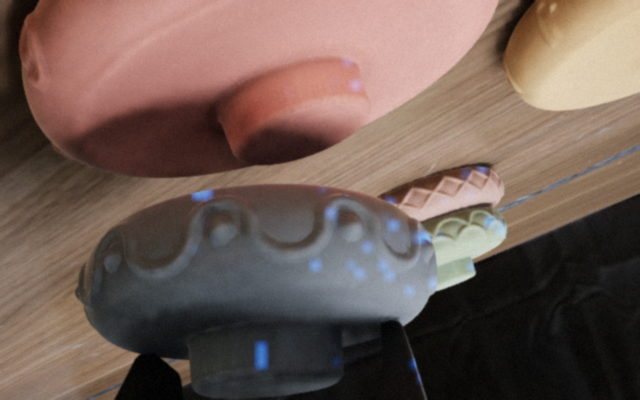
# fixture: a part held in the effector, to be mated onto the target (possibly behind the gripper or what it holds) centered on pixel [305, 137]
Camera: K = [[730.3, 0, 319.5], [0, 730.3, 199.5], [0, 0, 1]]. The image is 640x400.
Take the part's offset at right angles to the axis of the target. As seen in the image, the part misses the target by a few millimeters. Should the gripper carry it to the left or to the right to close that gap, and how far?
To the right, 13.9 mm
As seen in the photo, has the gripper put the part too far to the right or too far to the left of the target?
It has put it too far to the left.
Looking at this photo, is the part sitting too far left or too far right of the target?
It's sitting too far left.
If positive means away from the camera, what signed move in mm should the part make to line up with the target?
-8.2 mm
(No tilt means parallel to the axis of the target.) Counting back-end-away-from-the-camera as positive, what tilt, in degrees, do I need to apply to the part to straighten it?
8 degrees
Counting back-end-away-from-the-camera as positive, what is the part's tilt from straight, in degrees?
-8 degrees
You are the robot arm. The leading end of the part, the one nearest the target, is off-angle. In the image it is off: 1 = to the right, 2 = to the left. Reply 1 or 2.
1
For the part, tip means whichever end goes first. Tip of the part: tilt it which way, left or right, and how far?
13° to the left
